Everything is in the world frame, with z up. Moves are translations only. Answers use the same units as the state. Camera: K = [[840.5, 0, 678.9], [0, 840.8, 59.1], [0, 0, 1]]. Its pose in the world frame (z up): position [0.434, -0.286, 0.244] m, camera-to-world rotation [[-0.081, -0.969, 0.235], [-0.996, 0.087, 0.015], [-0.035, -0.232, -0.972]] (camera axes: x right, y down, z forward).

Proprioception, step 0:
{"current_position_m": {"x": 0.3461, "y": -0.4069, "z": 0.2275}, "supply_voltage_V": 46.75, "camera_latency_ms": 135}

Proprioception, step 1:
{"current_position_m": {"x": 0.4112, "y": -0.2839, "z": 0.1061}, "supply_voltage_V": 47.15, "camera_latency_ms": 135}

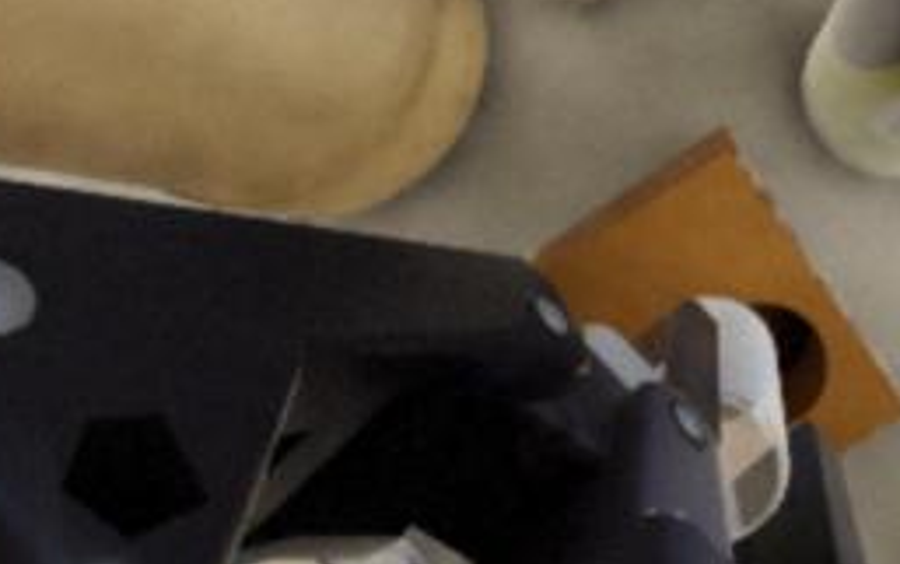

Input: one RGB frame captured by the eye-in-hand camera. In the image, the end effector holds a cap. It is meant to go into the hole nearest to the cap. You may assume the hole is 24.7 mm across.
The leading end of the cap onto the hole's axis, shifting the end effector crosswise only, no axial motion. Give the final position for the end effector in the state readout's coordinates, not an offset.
{"x": 0.4057, "y": -0.2933, "z": 0.1044}
